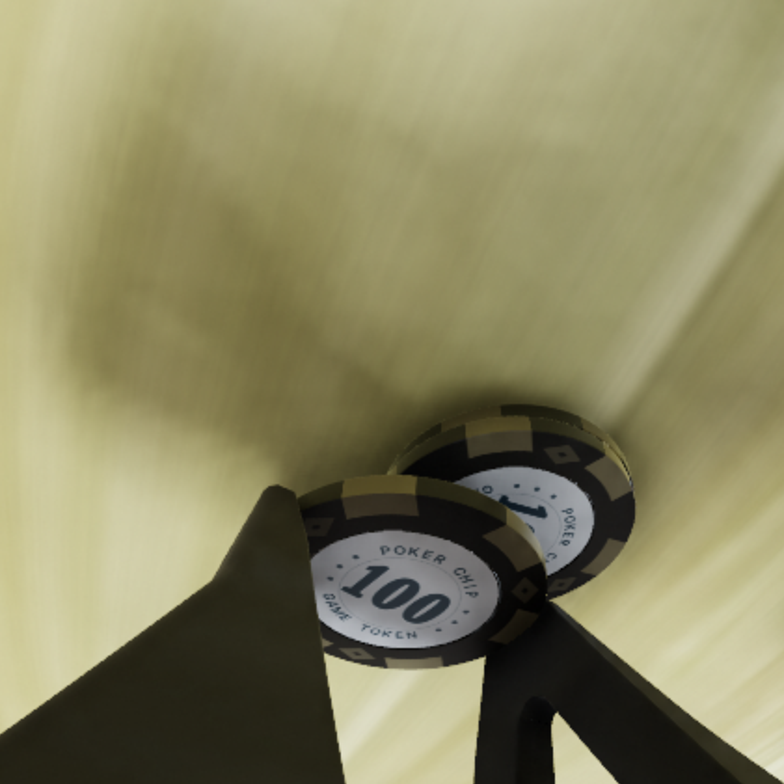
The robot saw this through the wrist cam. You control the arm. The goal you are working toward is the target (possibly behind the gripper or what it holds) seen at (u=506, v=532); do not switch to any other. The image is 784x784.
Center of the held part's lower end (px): [400, 578]
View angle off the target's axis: 48°
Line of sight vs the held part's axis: 52°
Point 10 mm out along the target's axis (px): [512, 584]
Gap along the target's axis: 9.9 mm
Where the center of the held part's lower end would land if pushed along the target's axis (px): [402, 526]
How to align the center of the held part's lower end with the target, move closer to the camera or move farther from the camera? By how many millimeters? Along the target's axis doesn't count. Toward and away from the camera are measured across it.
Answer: 2.6 mm farther
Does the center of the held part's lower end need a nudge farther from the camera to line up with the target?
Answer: Yes
